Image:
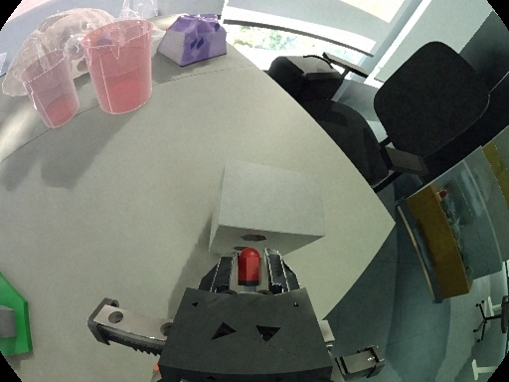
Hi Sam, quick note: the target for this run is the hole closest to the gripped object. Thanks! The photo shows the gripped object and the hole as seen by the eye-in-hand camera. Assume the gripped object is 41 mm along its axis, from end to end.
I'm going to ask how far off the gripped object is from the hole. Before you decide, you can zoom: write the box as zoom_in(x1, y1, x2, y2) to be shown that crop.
zoom_in(210, 200, 310, 300)
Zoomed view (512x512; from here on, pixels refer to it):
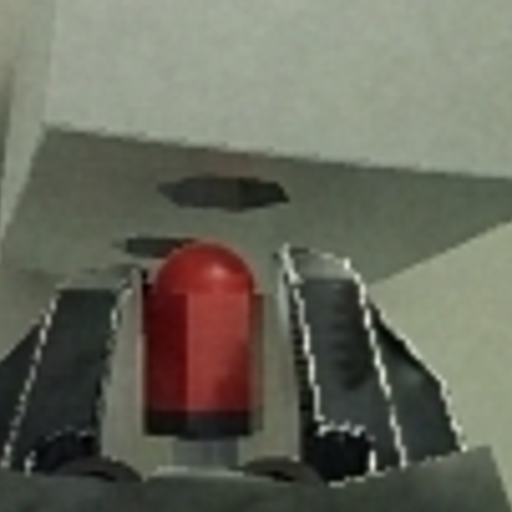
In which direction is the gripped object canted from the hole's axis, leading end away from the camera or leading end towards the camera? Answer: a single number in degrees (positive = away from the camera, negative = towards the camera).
-8
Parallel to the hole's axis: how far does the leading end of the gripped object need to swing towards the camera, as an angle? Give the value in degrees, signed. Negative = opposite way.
-8
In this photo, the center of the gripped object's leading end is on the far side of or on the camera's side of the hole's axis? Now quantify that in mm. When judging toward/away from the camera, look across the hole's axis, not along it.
Can't tell exactly from this view: somewhere between 6 mm to the camera's side and 6 mm to the far side. A closer look or another angle would help.
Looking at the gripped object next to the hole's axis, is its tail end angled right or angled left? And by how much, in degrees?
right, 3 degrees
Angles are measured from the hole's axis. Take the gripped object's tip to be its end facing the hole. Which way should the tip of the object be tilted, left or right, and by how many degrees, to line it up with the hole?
Right, 3 degrees
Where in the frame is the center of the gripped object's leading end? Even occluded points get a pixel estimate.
(203, 242)
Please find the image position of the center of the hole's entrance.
(223, 194)
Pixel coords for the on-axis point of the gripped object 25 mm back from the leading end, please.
(204, 433)
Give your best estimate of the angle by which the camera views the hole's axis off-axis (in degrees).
75 degrees
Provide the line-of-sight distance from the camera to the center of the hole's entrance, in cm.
14.3 cm
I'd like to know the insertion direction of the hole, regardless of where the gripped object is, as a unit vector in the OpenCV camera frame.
[0.03, -0.88, 0.47]
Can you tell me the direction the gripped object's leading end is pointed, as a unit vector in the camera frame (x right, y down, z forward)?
[-0.01, -0.94, 0.34]
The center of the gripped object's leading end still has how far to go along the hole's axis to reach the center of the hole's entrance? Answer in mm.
8 mm
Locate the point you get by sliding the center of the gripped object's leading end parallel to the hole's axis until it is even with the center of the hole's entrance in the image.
(206, 186)
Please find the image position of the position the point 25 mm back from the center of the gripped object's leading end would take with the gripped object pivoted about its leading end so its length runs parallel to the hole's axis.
(195, 434)
